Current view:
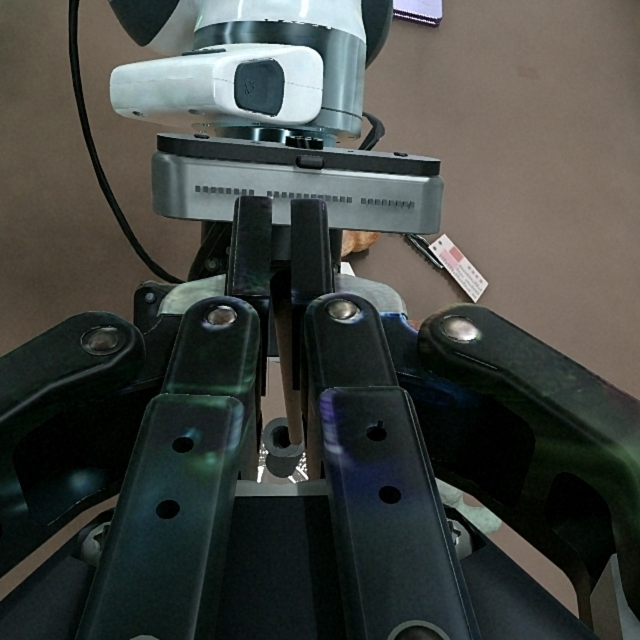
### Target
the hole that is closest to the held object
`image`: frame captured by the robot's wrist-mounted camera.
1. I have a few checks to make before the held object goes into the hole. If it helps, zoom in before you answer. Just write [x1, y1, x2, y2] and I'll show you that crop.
[230, 380, 350, 500]
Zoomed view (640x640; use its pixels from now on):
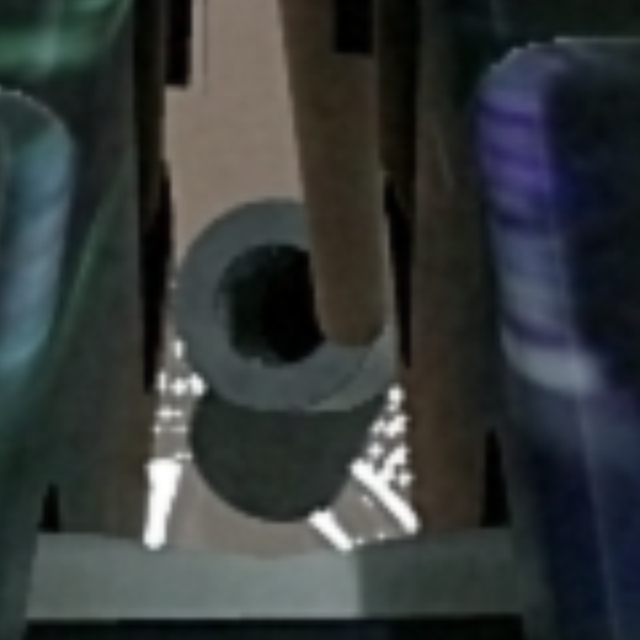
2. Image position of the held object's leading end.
[353, 312]
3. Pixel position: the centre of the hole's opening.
[275, 304]
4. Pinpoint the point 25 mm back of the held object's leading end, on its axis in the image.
[349, 261]
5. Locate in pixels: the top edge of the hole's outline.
[275, 242]
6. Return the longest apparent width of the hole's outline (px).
126
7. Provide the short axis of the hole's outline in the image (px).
121
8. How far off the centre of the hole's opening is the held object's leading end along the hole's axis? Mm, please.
Unclear when looking along the axis: about 24 to 59 mm. A side view would settle it.
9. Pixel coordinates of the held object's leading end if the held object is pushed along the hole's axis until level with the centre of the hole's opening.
[385, 321]
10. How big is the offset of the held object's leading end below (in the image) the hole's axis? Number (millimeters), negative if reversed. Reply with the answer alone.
1.5
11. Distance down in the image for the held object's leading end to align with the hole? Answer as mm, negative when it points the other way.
-1.5
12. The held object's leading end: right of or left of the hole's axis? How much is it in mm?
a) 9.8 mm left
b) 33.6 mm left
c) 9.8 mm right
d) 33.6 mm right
c
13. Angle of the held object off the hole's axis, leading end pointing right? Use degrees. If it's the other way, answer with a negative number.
-5
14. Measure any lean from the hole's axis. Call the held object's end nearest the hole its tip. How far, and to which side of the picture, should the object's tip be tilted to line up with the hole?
5° to the right
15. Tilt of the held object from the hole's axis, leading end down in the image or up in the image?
Down
